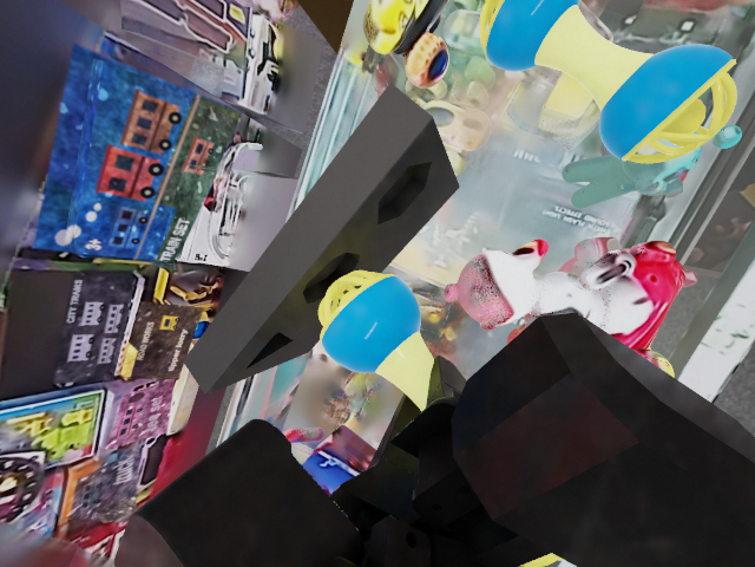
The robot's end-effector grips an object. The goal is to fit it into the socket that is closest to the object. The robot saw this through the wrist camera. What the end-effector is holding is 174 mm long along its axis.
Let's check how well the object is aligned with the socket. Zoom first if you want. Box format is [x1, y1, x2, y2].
[220, 190, 480, 450]
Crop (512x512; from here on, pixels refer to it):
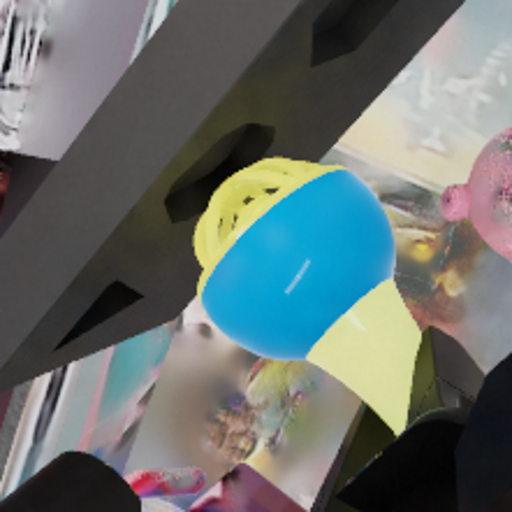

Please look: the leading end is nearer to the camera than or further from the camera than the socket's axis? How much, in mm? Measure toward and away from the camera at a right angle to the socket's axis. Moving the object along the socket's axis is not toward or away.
Can't tell exactly from this view: probably between 18.0 mm nearer and 8.0 mm nearer. A closer look or another angle would help.

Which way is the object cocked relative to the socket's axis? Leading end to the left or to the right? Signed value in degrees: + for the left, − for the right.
0

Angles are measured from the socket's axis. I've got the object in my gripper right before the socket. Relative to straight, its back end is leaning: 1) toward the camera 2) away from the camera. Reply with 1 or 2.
1
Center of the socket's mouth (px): (220, 173)
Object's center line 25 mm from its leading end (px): (280, 240)
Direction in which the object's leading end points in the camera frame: [-0.65, -0.68, 0.33]

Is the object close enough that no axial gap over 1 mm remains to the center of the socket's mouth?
No
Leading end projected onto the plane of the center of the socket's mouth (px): (210, 161)
